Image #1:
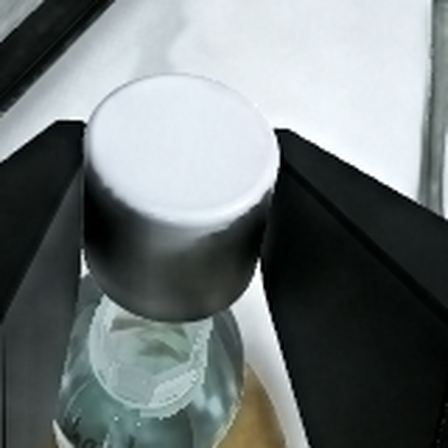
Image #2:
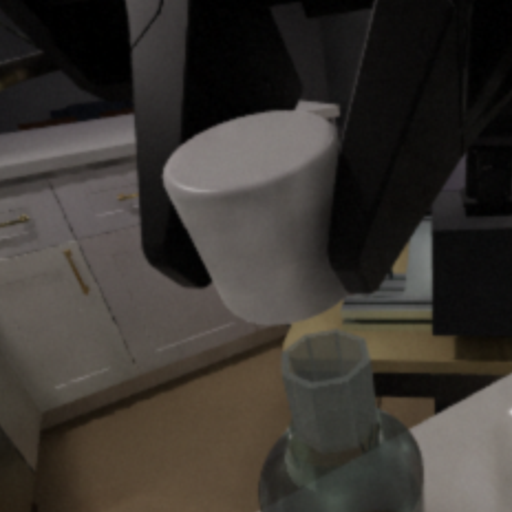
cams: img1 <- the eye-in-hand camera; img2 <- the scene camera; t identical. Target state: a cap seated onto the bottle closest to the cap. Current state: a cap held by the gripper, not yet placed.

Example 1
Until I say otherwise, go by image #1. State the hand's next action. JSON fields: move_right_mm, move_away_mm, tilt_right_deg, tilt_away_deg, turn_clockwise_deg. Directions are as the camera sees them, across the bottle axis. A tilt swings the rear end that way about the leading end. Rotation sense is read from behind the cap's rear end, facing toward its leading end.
{"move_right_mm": 0.3, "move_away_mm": -4.8, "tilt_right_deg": 3, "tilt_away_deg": -14, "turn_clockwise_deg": 0}
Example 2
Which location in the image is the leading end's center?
(169, 243)
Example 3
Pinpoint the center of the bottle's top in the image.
(153, 321)
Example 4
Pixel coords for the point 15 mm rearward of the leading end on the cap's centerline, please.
(177, 171)
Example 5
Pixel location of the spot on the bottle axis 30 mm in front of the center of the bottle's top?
(168, 255)
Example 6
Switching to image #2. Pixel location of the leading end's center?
(292, 271)
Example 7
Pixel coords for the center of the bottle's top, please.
(324, 356)
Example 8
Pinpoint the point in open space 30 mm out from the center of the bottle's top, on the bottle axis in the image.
(298, 205)
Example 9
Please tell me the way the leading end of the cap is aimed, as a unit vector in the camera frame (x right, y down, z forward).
[0.15, 0.69, 0.70]
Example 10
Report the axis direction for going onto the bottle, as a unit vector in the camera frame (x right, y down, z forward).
[0.10, 0.85, 0.52]
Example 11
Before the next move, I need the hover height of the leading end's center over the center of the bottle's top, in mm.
21
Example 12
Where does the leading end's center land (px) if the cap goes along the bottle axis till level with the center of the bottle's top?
(312, 371)
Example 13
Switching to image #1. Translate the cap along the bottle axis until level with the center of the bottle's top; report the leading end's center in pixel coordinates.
(159, 289)
